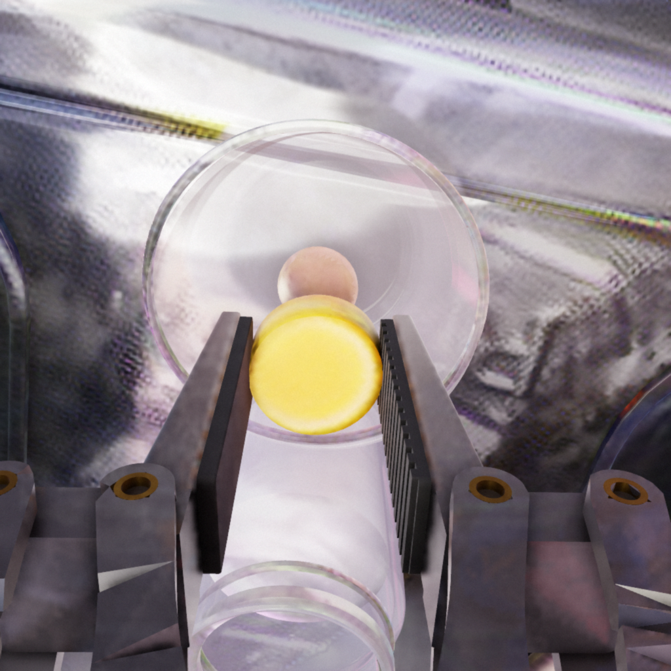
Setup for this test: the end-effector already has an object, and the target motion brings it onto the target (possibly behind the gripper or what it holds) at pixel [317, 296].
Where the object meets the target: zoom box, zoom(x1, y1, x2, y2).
zoom(210, 230, 410, 430)
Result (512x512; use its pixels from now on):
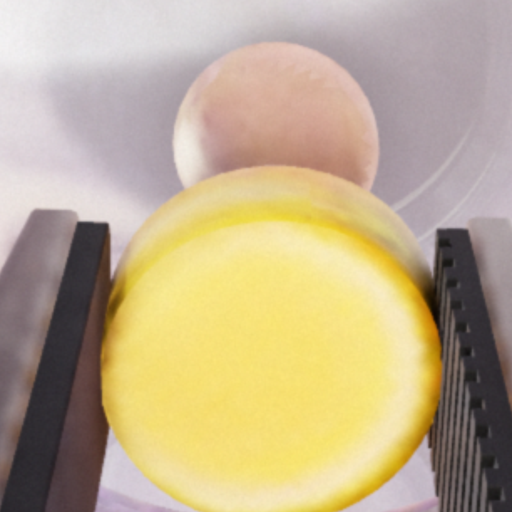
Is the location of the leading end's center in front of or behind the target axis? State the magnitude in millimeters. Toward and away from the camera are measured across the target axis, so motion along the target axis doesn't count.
Behind, 2.1 mm
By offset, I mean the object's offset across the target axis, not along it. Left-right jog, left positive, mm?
1.9 mm
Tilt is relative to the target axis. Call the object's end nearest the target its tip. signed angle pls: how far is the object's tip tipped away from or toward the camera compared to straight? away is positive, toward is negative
+3°
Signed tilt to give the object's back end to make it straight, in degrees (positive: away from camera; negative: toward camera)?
+3°
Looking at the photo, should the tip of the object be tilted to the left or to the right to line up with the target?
To the right.
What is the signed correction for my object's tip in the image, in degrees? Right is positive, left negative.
2°
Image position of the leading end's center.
(272,313)
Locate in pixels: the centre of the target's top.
(274,170)
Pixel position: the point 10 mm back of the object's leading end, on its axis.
(269,357)
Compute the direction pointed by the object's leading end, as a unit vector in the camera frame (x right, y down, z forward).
[0.00, -0.38, 0.93]
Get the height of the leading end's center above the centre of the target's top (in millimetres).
31.7 mm
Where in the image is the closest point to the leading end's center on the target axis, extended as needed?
(255,291)
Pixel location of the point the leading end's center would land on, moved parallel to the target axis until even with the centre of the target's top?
(288,189)
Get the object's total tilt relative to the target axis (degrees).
4 degrees
